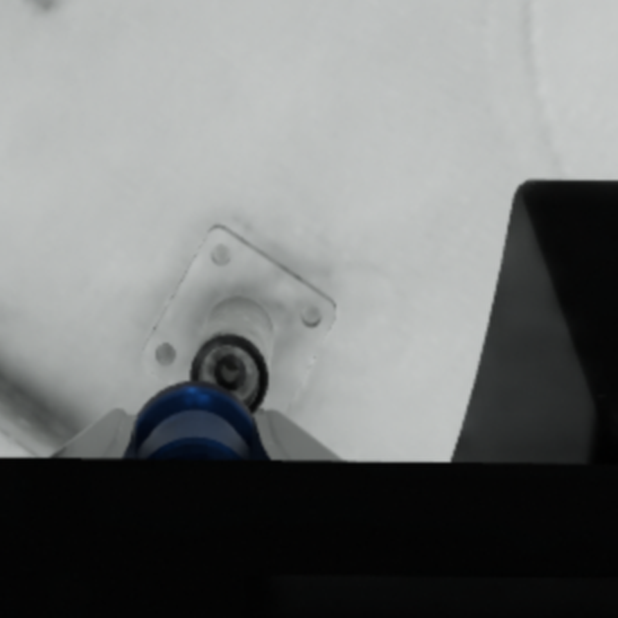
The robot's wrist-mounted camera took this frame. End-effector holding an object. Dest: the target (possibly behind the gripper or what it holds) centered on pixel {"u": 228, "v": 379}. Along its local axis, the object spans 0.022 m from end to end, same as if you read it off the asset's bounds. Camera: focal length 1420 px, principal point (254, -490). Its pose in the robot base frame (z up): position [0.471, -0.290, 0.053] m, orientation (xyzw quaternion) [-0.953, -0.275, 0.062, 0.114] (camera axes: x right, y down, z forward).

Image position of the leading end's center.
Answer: (193, 457)
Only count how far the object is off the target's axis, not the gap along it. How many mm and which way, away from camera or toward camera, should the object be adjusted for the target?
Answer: 6.7 mm toward the camera.
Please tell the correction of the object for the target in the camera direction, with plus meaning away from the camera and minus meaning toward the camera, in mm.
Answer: -6.7 mm
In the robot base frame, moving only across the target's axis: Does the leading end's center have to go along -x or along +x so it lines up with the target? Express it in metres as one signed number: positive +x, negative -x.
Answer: -0.0005
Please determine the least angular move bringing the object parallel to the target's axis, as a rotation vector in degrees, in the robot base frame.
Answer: [3, -4, 0]
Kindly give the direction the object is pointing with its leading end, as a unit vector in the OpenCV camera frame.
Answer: [-0.04, 0.26, 0.97]
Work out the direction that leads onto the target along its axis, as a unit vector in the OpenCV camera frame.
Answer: [0.06, 0.25, 0.97]
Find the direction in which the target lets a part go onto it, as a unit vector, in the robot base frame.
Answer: [0.00, 0.00, -1.00]
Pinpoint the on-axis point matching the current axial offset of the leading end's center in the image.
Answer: (226, 391)
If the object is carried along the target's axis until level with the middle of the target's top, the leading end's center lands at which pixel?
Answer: (197, 444)
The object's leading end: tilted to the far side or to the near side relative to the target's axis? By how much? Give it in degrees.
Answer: far side, 2°
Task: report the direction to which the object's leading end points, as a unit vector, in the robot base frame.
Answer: [-0.08, -0.06, -1.00]
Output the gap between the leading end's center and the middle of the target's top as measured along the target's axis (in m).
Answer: 0.0036 m
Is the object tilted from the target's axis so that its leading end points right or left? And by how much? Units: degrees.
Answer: left, 5°
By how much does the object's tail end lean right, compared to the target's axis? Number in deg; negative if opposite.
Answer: 5
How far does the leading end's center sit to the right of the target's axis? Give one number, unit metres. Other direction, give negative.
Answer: -0.0017
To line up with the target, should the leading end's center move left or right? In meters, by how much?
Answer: right, 0.0017 m
